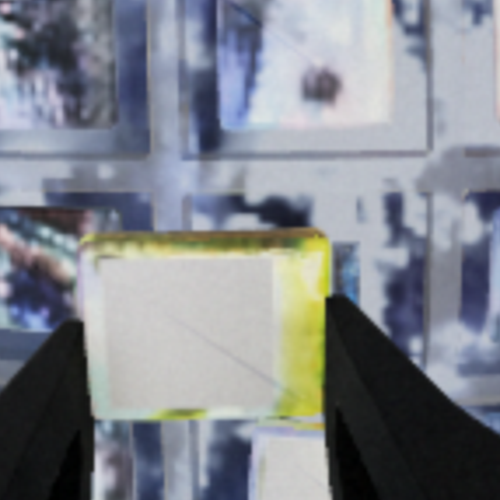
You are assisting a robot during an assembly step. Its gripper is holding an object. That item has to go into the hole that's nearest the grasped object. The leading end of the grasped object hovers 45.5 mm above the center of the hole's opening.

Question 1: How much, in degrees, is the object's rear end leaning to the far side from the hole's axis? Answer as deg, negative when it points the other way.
2

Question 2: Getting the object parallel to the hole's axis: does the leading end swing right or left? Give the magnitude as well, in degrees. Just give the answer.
11 deg right

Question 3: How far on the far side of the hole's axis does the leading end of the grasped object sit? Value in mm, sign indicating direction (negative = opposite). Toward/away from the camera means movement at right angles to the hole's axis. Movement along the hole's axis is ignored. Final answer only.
-5

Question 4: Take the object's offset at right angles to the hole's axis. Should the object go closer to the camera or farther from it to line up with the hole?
Farther

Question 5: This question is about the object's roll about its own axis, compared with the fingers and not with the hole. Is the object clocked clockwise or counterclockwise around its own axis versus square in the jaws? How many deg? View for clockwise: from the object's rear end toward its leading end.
1 deg clockwise

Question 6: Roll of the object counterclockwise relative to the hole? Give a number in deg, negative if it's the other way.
-1

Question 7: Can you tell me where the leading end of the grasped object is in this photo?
[205, 320]

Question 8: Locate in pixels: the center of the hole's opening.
[306, 288]

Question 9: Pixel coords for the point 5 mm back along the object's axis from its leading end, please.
[205, 336]

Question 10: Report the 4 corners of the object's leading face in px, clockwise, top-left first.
[79, 230], [326, 224], [322, 399], [92, 404]

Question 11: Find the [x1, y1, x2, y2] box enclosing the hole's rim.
[180, 190, 433, 377]

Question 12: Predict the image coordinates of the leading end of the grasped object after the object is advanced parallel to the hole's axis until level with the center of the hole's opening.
[247, 239]

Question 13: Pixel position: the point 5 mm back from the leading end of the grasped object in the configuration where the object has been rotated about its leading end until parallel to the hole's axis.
[198, 332]
